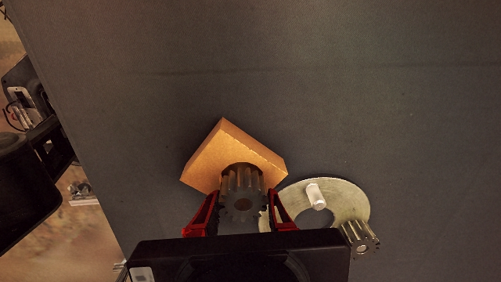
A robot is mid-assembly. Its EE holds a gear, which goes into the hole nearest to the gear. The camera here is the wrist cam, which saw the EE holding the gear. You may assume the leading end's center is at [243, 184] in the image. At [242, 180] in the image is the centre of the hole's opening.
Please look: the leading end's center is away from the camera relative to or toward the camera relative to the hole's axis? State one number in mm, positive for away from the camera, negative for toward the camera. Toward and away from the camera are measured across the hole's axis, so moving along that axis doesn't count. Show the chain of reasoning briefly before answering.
Leading end at [243, 184], hole at [242, 180]
Gap along the axis ≈ 2.1 mm
Pushed straight in, it lands at [243, 183]
Its miss has a component of 2.6 px away from the camera
Scale that way ≈ 0.83 px/mm
Offset = 2.6 / 0.83 = 3.1 mm
So: 3.1

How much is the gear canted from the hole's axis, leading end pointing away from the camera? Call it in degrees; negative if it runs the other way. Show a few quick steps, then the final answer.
If it were straight, the gear would be seen about 40° from end-on
It's seen about 41° from end-on
Its tail end leans 41 - 40 = 1° away from the camera, so its leading end points toward the camera
So: -1

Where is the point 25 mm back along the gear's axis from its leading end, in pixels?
[243, 204]

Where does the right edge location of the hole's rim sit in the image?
[264, 180]

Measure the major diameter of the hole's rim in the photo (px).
45 px

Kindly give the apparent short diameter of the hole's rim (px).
36 px

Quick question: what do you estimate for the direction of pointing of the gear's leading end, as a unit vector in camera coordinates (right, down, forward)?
[-0.05, -0.49, 0.87]

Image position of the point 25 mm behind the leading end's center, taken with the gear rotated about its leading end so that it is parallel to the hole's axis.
[243, 204]
